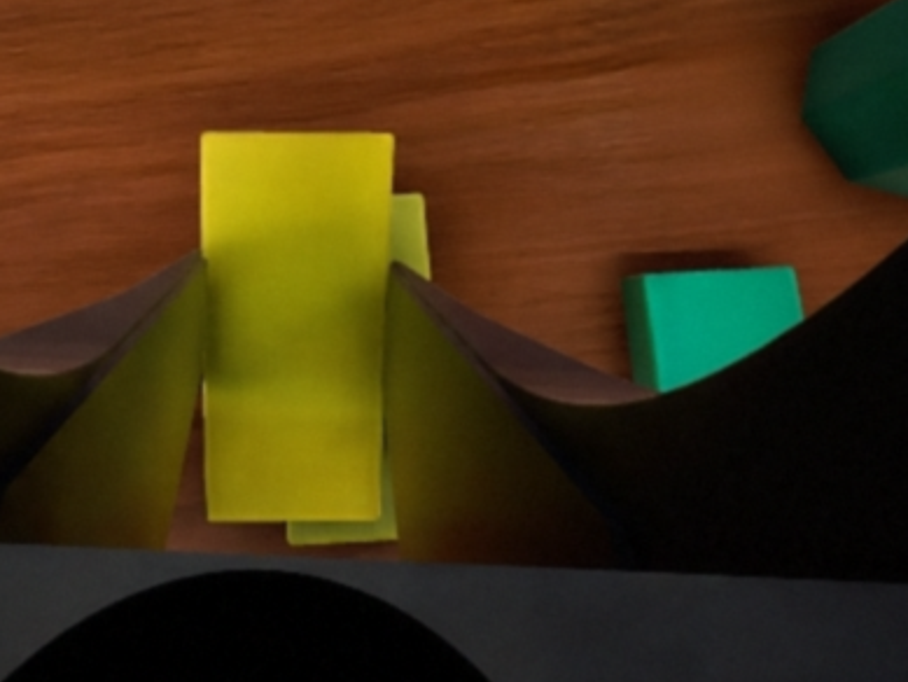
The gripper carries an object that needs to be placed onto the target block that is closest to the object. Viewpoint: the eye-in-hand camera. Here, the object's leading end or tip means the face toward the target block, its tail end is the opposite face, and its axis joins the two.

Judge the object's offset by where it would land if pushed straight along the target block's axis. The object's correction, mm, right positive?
10.9 mm
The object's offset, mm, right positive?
-10.9 mm
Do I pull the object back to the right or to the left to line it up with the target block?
right
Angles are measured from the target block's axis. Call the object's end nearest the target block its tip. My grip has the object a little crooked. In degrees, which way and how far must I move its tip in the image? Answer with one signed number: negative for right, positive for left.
-4°
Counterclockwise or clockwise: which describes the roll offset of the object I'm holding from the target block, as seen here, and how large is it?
Clockwise, 3°.
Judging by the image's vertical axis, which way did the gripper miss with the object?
Up
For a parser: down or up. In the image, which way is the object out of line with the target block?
up
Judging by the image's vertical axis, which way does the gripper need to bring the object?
Down
